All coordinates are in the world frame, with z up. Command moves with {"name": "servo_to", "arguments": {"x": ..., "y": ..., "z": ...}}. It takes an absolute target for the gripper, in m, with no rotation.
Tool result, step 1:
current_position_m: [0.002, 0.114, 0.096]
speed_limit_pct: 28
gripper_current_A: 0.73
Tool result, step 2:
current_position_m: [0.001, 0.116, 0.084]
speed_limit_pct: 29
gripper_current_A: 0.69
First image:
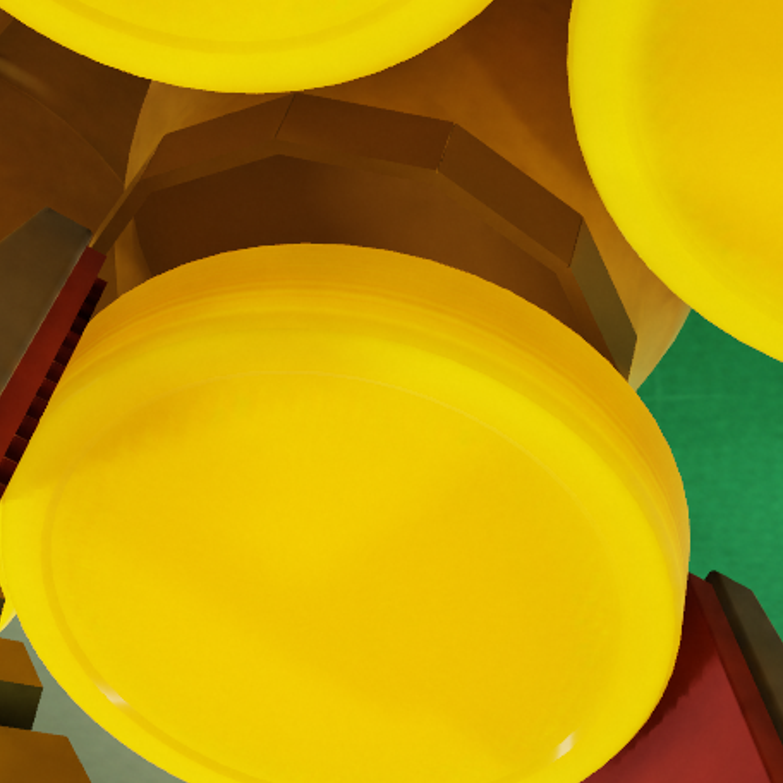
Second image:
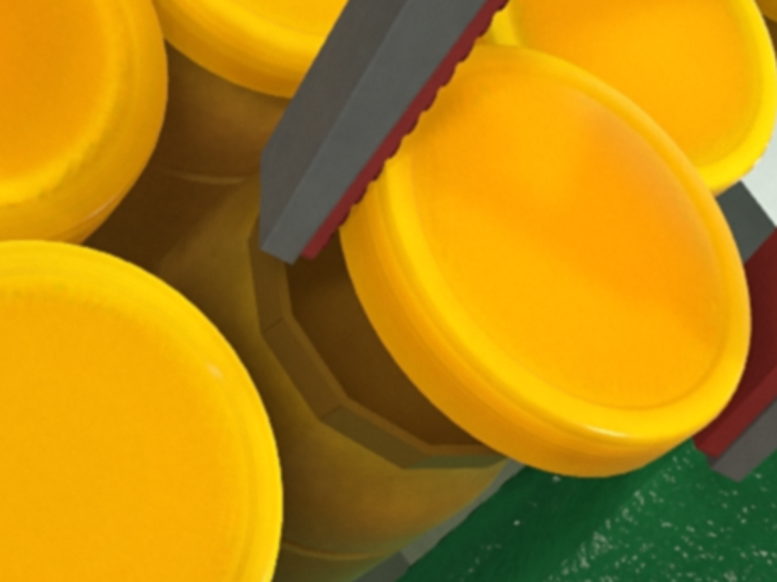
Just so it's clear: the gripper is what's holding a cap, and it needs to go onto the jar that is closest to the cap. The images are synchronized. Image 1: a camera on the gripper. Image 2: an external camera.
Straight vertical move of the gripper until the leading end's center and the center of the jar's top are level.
{"name": "servo_to", "arguments": {"x": 0.001, "y": 0.116, "z": 0.070}}
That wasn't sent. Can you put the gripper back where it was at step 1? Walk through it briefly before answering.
Now at [0.001, 0.116, 0.084]
Move by [0.001, -0.002, 0.012]
x: 0.001 + 0.001 = 0.002
y: 0.116 - 0.002 = 0.114
z: 0.084 + 0.012 = 0.096
So: {"name": "servo_to", "arguments": {"x": 0.002, "y": 0.114, "z": 0.096}}
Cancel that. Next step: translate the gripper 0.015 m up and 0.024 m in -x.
{"name": "servo_to", "arguments": {"x": -0.023, "y": 0.116, "z": 0.099}}
